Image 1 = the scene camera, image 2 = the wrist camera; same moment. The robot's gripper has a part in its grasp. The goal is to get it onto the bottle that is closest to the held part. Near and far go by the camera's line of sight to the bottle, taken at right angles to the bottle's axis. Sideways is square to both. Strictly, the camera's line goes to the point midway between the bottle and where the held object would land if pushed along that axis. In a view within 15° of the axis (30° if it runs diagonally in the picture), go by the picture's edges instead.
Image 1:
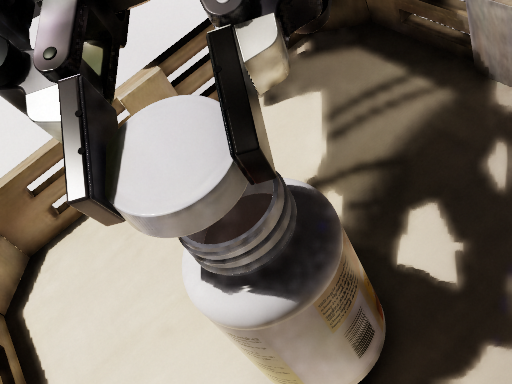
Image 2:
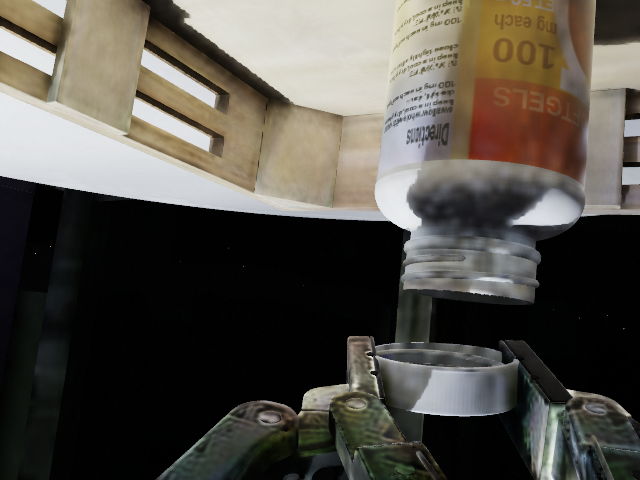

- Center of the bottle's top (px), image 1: (224, 199)
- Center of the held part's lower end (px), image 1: (183, 175)
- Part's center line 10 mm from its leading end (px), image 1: (169, 154)
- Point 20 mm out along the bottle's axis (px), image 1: (194, 156)
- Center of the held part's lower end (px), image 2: (441, 353)
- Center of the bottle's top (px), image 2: (466, 297)
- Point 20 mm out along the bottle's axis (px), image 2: (460, 371)
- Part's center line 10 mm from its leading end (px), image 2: (440, 390)
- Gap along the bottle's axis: 16 mm
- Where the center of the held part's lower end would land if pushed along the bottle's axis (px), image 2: (446, 295)
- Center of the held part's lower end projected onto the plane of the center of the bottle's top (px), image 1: (209, 208)
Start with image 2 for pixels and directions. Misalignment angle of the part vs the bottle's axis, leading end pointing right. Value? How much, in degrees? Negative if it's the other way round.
-4
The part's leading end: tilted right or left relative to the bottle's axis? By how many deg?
4° left
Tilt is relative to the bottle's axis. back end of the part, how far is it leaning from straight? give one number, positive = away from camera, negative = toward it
+8°
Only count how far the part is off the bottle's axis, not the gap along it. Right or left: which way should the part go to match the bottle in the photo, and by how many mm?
Right, 5 mm
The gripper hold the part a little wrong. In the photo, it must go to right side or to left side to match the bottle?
Right side
